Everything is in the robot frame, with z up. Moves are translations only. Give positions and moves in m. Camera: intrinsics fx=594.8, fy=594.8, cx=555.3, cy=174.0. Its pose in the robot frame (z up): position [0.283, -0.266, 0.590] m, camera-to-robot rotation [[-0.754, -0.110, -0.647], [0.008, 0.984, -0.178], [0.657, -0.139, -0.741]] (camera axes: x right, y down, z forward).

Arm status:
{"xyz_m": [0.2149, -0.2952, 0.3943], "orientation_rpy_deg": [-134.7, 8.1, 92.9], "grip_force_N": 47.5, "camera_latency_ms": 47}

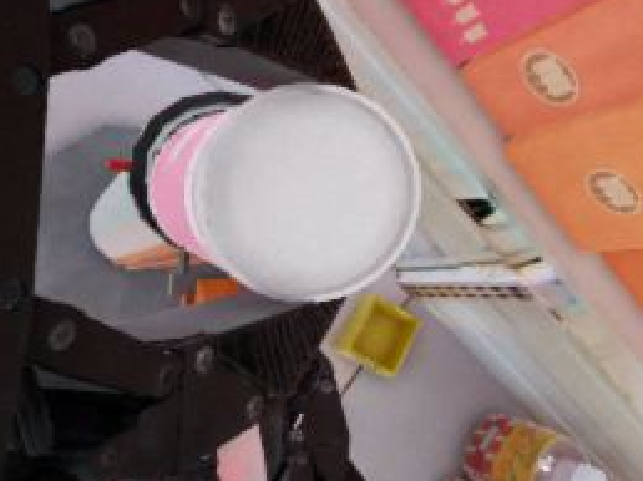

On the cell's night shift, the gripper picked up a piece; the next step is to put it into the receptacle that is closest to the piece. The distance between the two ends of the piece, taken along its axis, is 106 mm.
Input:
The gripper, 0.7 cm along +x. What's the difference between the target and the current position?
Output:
[0.0070, 0.0000, 0.0000]
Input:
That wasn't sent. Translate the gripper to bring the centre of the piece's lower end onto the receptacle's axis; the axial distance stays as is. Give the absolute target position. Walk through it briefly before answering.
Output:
Now at [0.2149, -0.2952, 0.3943]
Move by [-0.0048, -0.0103, 0.0000]
x: 0.2149 - 0.0048 = 0.2101
y: -0.2952 - 0.0103 = -0.3055
z: 0.3943 + 0.0000 = 0.3943
Answer: [0.2101, -0.3055, 0.3943]
